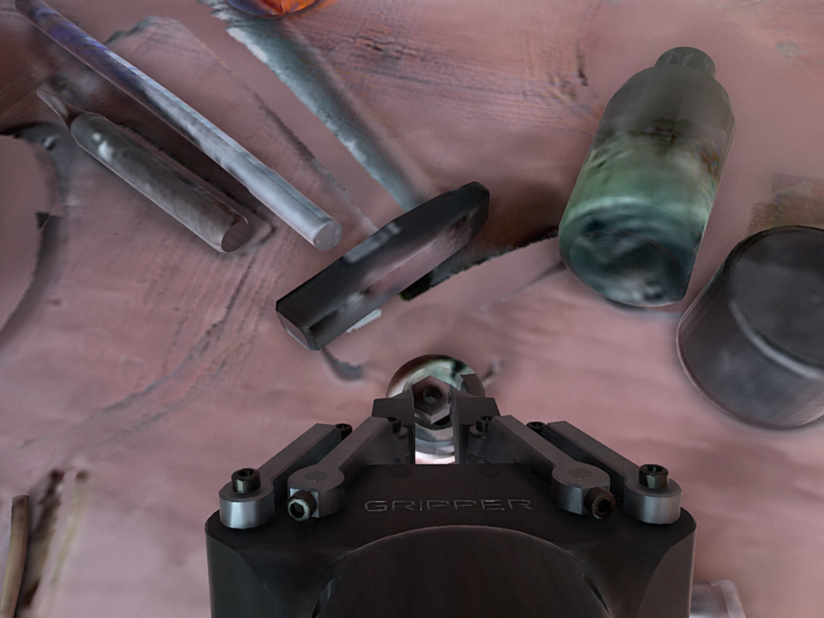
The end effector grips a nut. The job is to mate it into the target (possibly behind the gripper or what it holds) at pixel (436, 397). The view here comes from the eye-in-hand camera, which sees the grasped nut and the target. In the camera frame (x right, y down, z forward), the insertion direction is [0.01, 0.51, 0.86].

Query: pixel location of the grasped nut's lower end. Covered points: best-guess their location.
(430, 404)
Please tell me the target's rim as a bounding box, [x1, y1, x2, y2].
[402, 367, 469, 429]
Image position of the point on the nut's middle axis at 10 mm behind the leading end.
(430, 394)
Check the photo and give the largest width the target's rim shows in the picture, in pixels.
67 px
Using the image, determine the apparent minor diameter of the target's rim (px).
62 px
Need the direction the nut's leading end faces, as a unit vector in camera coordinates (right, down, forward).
[0.01, 0.51, 0.86]
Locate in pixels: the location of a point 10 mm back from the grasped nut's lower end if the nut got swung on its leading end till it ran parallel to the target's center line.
(430, 394)
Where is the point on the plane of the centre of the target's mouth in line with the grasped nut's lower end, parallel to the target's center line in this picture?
(430, 405)
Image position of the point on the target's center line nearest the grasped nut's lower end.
(436, 397)
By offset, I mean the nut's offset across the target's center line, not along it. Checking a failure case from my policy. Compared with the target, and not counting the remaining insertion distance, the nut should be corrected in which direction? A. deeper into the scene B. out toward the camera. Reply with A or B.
A
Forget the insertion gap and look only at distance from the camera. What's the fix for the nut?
Move it away from the camera.
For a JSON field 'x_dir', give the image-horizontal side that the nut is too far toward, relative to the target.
left
